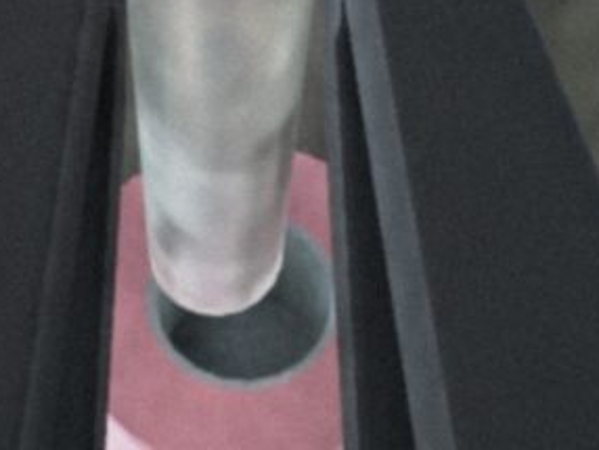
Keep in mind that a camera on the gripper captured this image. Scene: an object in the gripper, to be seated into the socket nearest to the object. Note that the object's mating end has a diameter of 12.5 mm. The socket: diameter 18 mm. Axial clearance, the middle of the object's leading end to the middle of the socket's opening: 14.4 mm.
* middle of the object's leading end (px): [215, 256]
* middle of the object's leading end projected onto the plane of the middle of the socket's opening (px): [214, 320]

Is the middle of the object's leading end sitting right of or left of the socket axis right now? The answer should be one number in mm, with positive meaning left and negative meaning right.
3

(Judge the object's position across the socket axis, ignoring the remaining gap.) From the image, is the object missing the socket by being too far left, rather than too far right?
Yes
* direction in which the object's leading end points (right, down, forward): [-0.05, 0.52, 0.86]

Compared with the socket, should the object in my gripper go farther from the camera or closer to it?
It should go farther from the camera.

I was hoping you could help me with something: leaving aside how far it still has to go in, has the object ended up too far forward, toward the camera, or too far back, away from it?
forward
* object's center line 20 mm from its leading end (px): [217, 173]
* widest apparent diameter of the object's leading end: 132 px
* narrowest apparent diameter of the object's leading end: 125 px

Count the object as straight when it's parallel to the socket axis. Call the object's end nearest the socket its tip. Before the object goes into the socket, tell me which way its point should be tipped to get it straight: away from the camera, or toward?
Toward
